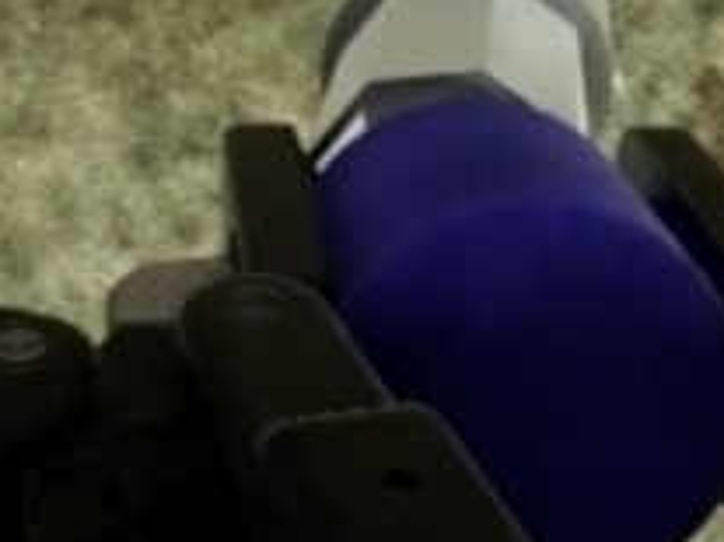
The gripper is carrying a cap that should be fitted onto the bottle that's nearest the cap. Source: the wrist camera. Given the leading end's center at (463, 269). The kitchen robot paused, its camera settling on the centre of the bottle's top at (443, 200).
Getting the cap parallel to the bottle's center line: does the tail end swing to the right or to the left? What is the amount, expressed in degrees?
left, 13 deg
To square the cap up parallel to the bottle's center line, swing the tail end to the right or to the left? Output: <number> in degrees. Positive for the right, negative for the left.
-13
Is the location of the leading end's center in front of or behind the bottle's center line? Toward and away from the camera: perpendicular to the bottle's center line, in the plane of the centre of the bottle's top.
behind
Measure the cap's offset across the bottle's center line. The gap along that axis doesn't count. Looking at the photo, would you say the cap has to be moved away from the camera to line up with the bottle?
No
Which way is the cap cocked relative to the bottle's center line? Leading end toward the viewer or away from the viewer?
away
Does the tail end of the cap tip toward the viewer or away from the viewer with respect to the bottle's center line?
toward
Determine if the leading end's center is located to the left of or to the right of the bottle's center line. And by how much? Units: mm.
right, 2.9 mm
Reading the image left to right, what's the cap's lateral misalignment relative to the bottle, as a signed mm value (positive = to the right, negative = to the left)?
+2.9 mm
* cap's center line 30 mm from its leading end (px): (533, 407)
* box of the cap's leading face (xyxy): [285, 97, 642, 431]
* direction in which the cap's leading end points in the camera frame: [0.01, -0.25, 0.97]
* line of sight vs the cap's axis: 25 deg
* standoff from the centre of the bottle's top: 7.4 mm
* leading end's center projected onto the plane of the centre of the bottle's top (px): (467, 235)
